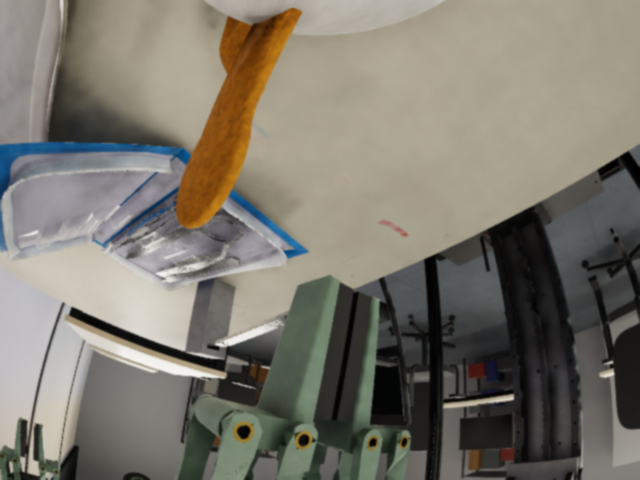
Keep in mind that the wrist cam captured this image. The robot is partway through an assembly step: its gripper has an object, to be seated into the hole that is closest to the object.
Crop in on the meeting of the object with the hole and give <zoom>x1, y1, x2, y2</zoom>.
<zoom>160, 280, 270, 390</zoom>
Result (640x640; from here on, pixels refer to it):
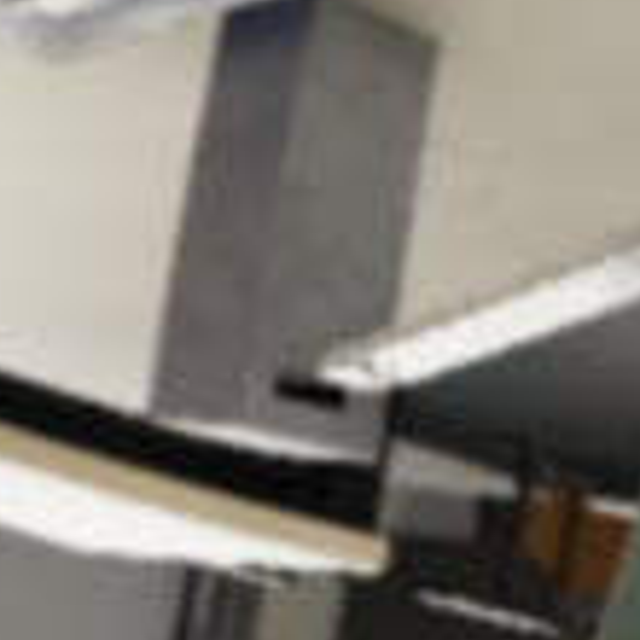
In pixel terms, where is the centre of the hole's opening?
(310, 388)
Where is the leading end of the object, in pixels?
(345, 377)
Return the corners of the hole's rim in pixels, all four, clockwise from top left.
(277, 363), (347, 382), (343, 413), (272, 395)
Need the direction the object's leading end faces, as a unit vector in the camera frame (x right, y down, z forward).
[-0.65, 0.43, 0.63]
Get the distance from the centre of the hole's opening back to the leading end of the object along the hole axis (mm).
19.0
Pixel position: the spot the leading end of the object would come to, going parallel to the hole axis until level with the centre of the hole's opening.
(260, 375)
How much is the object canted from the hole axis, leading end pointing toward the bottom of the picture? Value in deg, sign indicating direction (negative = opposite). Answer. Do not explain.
9
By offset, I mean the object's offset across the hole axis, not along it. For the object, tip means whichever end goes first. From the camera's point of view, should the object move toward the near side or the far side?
Toward the far side.
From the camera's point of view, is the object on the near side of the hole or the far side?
The near side.
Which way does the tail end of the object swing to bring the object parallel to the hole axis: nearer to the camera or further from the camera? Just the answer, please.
Further
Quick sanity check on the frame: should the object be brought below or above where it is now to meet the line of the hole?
Below
